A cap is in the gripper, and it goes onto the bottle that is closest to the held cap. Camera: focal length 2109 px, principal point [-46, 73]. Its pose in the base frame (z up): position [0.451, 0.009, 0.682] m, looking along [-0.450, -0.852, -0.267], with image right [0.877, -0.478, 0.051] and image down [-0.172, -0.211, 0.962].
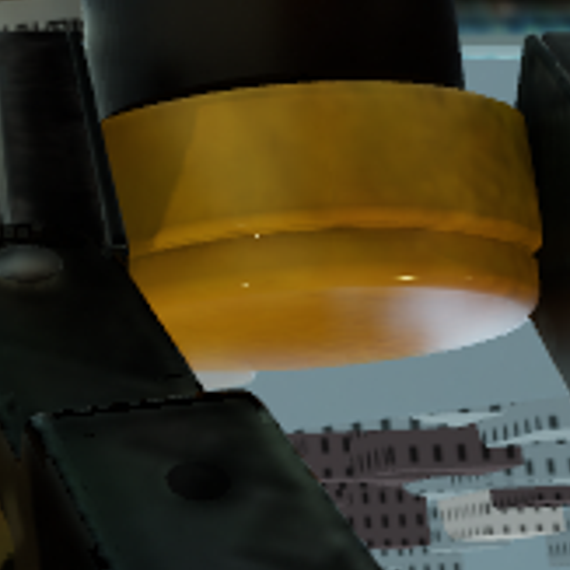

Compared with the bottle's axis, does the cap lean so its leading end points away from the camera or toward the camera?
Away
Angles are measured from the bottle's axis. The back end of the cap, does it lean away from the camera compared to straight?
No
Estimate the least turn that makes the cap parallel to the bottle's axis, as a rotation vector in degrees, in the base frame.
[2, -1, 0]
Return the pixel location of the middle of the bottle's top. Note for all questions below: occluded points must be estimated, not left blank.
[277, 123]
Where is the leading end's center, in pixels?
[282, 153]
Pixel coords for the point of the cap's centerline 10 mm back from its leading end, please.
[293, 270]
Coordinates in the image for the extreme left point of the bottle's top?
[91, 139]
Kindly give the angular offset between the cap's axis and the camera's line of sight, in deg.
75°
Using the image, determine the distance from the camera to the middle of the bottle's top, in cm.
18.1 cm
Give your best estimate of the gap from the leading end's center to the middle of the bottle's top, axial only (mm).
3.1 mm
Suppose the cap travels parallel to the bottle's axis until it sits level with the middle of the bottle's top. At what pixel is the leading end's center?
[279, 118]
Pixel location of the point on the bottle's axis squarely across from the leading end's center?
[281, 158]
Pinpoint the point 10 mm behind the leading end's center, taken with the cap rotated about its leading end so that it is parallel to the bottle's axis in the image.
[294, 271]
